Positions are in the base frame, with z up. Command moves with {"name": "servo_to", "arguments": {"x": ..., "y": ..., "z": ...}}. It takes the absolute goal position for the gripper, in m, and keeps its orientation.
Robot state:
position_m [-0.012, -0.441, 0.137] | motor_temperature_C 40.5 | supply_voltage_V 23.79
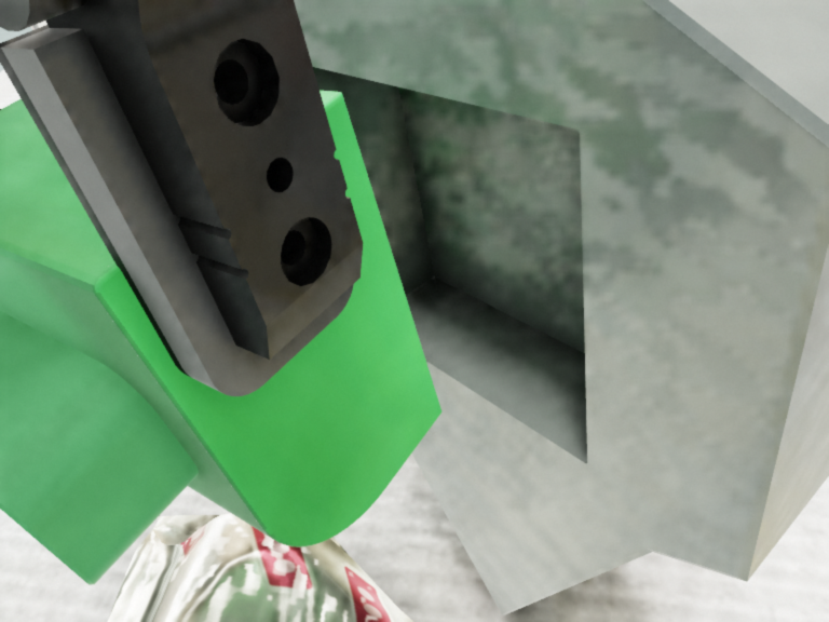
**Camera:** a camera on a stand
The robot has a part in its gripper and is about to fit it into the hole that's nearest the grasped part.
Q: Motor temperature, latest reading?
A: 40.5 C

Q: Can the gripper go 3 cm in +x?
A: {"name": "servo_to", "arguments": {"x": 0.018, "y": -0.441, "z": 0.137}}
